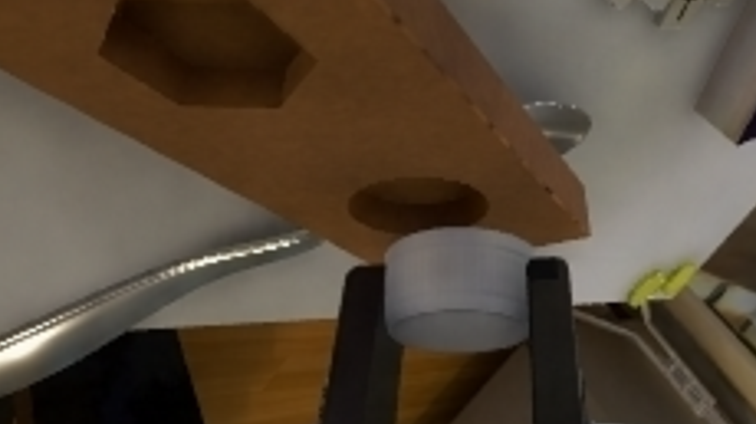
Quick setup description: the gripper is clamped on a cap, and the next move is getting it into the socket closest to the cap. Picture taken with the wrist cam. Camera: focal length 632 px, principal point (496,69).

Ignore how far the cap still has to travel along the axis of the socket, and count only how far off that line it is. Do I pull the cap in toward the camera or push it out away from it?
Push it out away from the camera, 13 mm.
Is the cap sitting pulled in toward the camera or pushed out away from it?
Pulled in toward the camera, 13 mm.
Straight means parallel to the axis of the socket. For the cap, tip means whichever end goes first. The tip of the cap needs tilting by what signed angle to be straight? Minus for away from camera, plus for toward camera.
+3°
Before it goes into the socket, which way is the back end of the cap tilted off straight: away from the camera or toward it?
The back end is tilted 3° toward the camera.
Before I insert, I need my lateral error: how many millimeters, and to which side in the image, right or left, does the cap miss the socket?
9 mm, right
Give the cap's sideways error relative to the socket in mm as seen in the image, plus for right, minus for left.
+9 mm
